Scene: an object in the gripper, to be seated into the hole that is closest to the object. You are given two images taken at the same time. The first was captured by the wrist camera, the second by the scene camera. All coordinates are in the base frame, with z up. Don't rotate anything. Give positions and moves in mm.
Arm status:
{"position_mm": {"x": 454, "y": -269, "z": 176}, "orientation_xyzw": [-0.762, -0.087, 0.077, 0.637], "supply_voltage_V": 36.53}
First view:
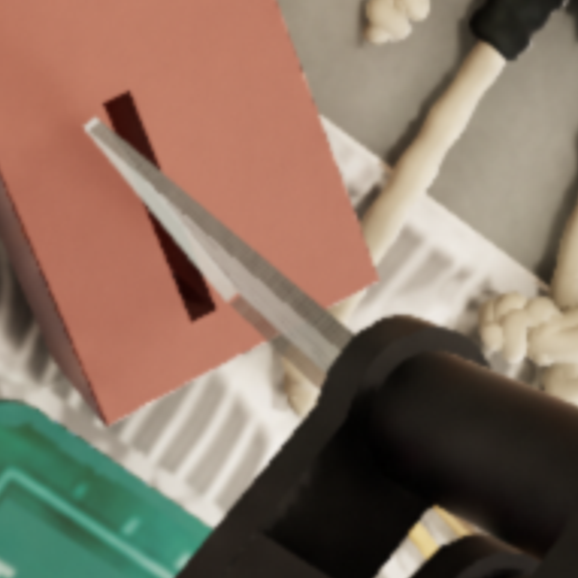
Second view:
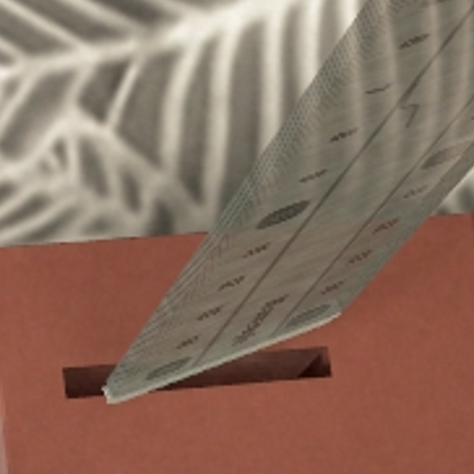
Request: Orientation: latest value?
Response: [-0.762, -0.087, 0.077, 0.637]
